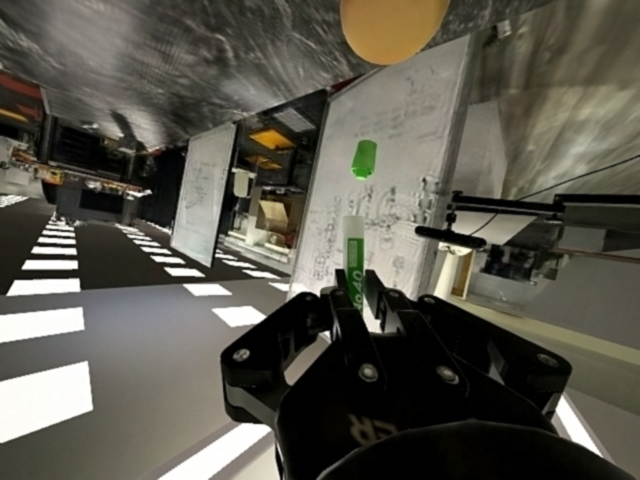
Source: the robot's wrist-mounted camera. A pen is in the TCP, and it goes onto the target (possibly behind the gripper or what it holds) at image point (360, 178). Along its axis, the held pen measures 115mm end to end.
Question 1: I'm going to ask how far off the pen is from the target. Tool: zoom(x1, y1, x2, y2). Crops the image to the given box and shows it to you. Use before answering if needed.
zoom(290, 150, 390, 250)
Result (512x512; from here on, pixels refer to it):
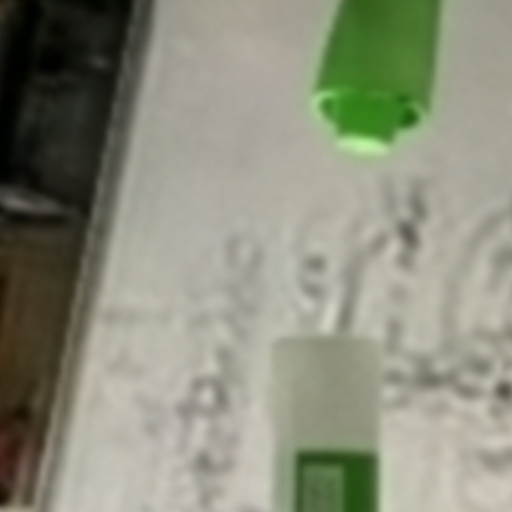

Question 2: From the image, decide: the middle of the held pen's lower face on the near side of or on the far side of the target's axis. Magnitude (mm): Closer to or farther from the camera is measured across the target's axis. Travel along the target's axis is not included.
Unclear from this view: probably between 8.0 mm to the near side and 4.0 mm to the far side. A closer look or another angle would help.

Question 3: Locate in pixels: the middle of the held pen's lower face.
[327, 343]

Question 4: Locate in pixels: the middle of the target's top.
[362, 145]

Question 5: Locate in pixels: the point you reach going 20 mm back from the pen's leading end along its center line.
[325, 465]

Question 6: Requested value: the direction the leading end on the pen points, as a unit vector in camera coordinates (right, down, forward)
[0.02, -1.00, 0.06]

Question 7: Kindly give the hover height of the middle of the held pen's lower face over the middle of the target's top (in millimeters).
31.9 mm

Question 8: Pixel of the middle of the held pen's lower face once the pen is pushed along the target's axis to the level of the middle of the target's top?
[366, 151]

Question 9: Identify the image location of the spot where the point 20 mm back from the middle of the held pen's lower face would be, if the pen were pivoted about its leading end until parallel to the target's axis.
[302, 462]
